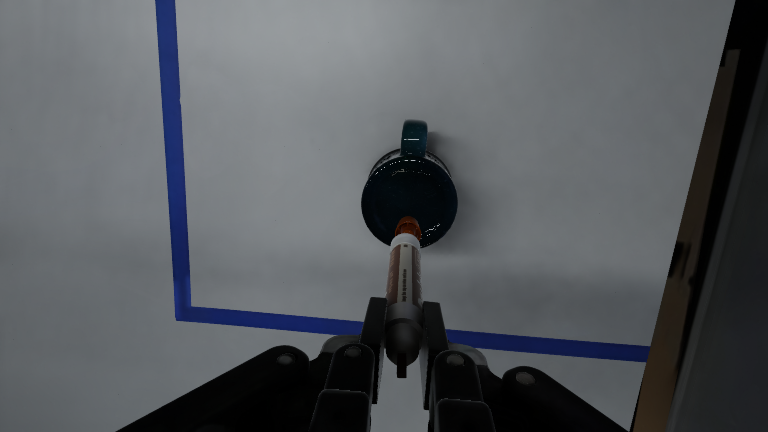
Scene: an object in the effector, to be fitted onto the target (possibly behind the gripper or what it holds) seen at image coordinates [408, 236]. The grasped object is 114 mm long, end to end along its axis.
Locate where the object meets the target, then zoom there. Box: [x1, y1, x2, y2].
[340, 180, 440, 280]
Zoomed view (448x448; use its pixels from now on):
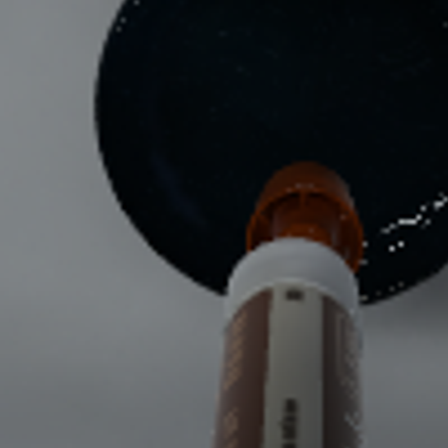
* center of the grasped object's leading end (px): (292, 299)
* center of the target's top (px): (304, 254)
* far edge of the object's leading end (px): (292, 360)
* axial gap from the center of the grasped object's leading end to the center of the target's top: 23.3 mm
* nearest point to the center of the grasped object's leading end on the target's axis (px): (304, 302)
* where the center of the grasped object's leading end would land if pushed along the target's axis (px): (293, 251)
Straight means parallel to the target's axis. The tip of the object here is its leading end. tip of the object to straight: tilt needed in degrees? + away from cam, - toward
+3.7°
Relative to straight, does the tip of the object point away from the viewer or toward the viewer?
toward
